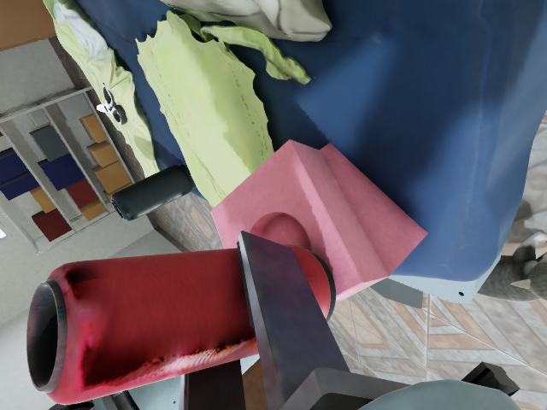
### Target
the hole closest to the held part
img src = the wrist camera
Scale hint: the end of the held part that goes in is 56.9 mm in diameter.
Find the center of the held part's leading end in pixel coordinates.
[300, 289]
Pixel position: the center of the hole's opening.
[276, 254]
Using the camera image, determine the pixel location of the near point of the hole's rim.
[311, 247]
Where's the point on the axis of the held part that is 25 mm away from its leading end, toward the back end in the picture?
[274, 294]
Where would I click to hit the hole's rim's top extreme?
[270, 212]
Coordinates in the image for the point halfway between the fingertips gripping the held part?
[236, 289]
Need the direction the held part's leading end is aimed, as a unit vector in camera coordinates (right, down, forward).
[0.66, 0.09, 0.75]
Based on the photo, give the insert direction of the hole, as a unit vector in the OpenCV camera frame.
[0.63, 0.07, 0.77]
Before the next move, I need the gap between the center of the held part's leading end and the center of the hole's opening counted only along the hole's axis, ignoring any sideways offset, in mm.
2.5
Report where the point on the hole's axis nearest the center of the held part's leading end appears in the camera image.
[273, 254]
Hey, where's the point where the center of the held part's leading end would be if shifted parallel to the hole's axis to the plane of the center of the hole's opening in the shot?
[302, 289]
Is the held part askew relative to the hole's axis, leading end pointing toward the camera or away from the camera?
Toward
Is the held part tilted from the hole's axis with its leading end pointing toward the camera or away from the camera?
Toward
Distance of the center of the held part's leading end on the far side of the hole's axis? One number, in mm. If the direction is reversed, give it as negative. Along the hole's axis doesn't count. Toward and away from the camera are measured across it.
-17.7
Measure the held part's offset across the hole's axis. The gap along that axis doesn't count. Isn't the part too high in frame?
No
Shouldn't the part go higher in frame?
Yes
